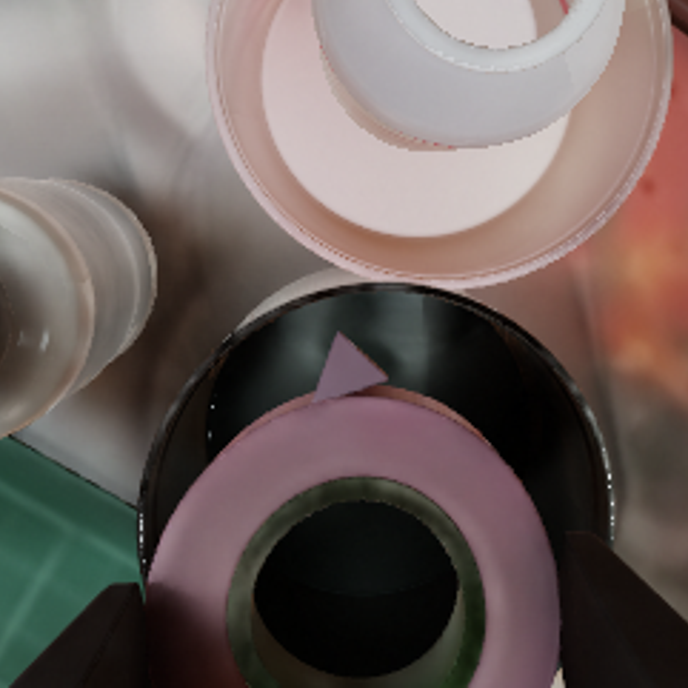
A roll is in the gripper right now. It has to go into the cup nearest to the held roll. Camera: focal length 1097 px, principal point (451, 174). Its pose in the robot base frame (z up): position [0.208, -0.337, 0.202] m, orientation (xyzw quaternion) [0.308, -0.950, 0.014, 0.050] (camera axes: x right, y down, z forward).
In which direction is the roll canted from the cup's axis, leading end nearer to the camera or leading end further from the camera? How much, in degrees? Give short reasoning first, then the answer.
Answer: If it were straight, the roll would be seen about 20° from end-on
It's seen about 11° from end-on
Its tail end leans 20 - 11 = 9° nearer to the camera, so its leading end points further from the camera
So: further, 9 degrees

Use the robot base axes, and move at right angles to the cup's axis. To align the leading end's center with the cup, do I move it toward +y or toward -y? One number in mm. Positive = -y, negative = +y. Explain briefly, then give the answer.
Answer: Move to the right ≈ 3.7 mm, along [-0.75, -0.66, 0.00]
Move further from the camera ≈ 1.7 mm, along [-0.66, 0.75, 0.00]
y: 3.7 × -0.66 + 1.7 × 0.75 = -1.2 mm
So: +1.2

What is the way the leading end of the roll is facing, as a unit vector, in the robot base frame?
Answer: [-0.12, 0.12, -0.99]

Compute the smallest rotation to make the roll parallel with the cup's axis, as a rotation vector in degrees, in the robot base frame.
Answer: [-7, -7, 0]

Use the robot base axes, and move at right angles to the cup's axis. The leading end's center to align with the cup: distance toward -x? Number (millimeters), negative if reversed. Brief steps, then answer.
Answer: Move to the right ≈ 3.7 mm, along [-0.75, -0.66, 0.00]
Move further from the camera ≈ 1.7 mm, along [-0.66, 0.75, 0.00]
x: 3.7 × -0.75 + 1.7 × -0.66 = -3.9 mm
So: +3.9

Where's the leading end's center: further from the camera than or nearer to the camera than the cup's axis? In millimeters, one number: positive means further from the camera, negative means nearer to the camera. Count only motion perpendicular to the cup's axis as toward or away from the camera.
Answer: -1.7

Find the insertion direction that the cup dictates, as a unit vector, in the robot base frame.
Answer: [0.00, 0.00, -1.00]
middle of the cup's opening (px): (381, 522)
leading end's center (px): (356, 569)
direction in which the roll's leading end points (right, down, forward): [-0.07, 0.16, 0.98]
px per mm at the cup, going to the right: 7.4
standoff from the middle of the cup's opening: 21.2 mm
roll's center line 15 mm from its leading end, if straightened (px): (358, 623)
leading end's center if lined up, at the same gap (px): (388, 580)
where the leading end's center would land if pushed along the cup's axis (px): (353, 513)
